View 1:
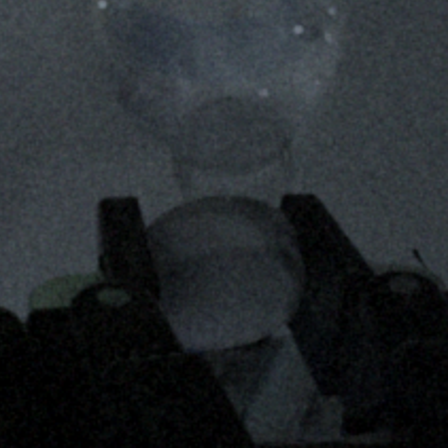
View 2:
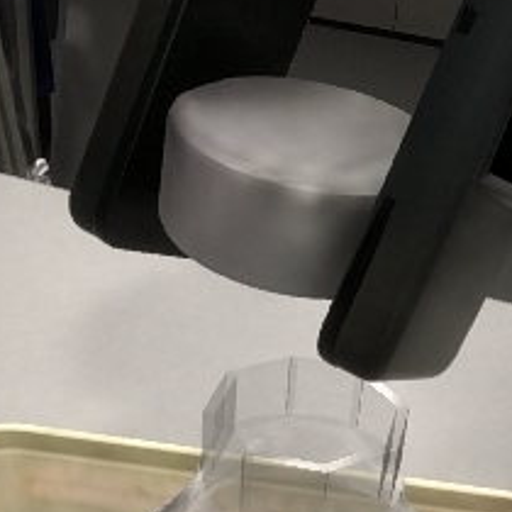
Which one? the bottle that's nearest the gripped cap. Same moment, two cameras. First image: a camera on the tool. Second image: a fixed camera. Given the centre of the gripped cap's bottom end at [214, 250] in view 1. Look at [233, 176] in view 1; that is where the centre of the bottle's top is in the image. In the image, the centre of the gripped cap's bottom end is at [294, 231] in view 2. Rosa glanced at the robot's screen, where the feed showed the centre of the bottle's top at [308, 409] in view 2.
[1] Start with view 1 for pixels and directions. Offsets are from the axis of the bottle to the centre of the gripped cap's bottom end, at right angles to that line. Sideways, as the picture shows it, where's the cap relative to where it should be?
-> Too far left
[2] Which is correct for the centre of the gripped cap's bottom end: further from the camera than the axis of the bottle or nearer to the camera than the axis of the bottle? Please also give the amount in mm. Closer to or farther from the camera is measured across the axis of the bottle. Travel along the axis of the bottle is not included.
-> nearer, 2.2 mm
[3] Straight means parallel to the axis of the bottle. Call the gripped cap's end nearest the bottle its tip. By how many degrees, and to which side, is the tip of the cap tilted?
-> 6° to the left
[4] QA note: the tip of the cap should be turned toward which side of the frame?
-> Right
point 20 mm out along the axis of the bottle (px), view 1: [239, 254]
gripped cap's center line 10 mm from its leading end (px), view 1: [222, 294]
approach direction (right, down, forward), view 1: [0.12, -0.68, 0.72]
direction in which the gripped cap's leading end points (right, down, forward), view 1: [0.01, -0.68, 0.73]
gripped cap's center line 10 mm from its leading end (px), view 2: [310, 145]
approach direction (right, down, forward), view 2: [-0.08, 0.84, 0.53]
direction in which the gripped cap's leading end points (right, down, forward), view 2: [-0.18, 0.80, 0.58]
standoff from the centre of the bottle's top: 20.4 mm
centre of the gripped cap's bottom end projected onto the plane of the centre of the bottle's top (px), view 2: [282, 389]
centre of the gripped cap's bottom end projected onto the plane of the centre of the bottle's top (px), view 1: [210, 169]
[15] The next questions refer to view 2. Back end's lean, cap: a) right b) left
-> a
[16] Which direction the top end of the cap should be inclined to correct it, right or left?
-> It should be inclined to the left.
